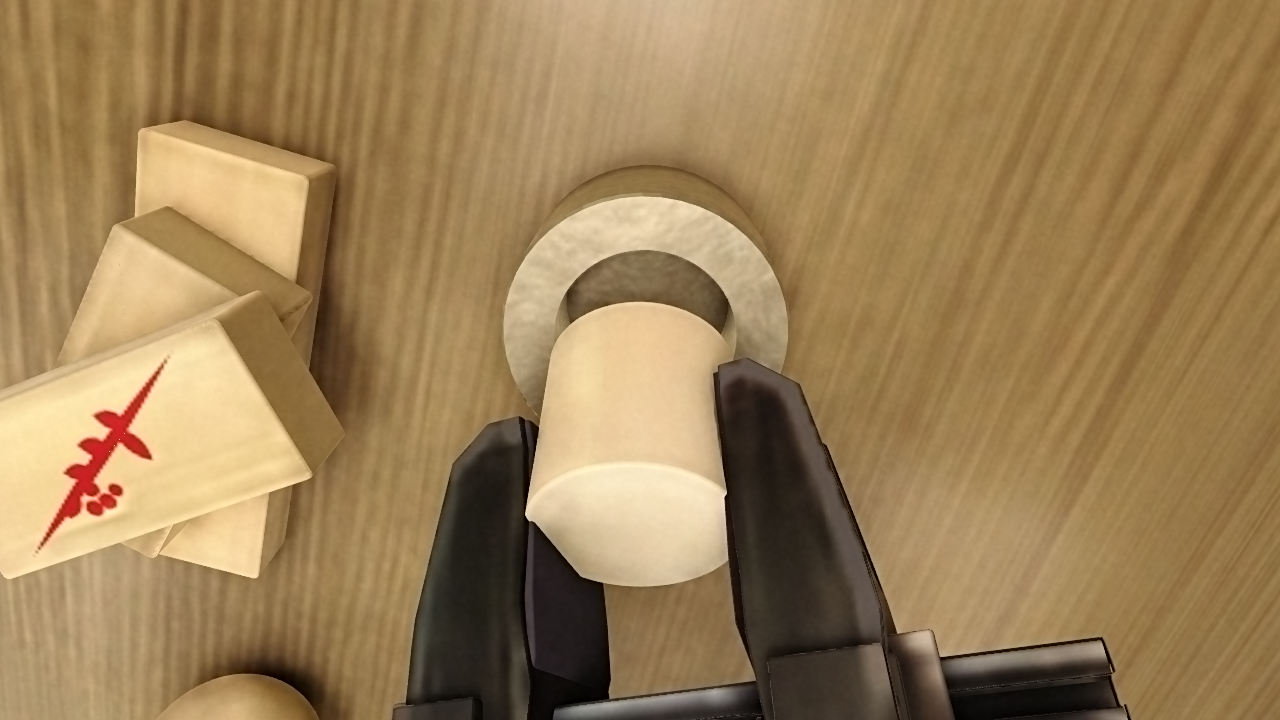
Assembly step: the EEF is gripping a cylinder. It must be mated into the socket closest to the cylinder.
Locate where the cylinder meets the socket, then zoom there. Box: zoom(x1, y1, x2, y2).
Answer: zoom(420, 170, 850, 600)
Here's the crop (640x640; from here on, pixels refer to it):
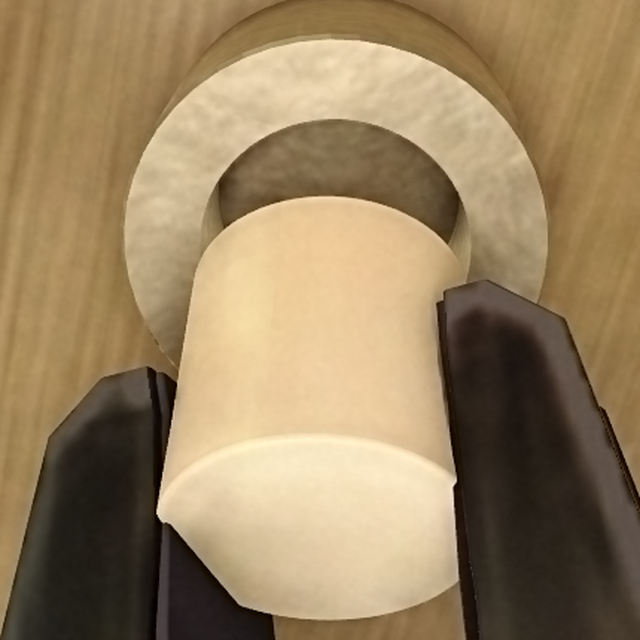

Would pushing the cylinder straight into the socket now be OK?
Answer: No. Swing the cylinder's rear end 22° towards the camera, pivoting on its leading end. Shift the cylinder 2 mm towards the camera. Then slide it straight in.
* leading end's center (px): [330, 298]
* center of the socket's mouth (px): [334, 251]
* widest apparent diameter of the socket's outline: 271 px
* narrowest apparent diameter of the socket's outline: 251 px
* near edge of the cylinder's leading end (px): [338, 194]
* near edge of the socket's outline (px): [344, 119]
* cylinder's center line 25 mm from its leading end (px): [321, 494]
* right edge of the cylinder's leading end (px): [466, 306]
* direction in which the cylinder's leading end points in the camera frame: [0.03, -0.71, 0.71]
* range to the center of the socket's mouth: 13.1 cm
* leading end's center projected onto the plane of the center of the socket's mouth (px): [332, 268]
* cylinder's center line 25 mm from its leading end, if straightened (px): [322, 414]
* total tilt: 22°
